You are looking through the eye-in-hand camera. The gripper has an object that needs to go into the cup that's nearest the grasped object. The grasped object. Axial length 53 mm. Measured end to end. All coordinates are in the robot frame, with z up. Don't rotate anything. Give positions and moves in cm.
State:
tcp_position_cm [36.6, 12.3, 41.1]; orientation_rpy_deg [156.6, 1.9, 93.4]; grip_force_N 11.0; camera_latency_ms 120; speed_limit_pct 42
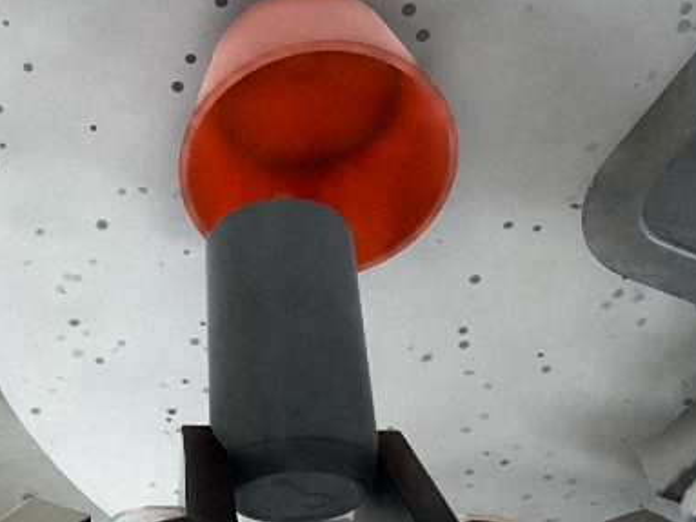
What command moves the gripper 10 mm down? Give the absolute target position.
[36.6, 12.3, 40.1]
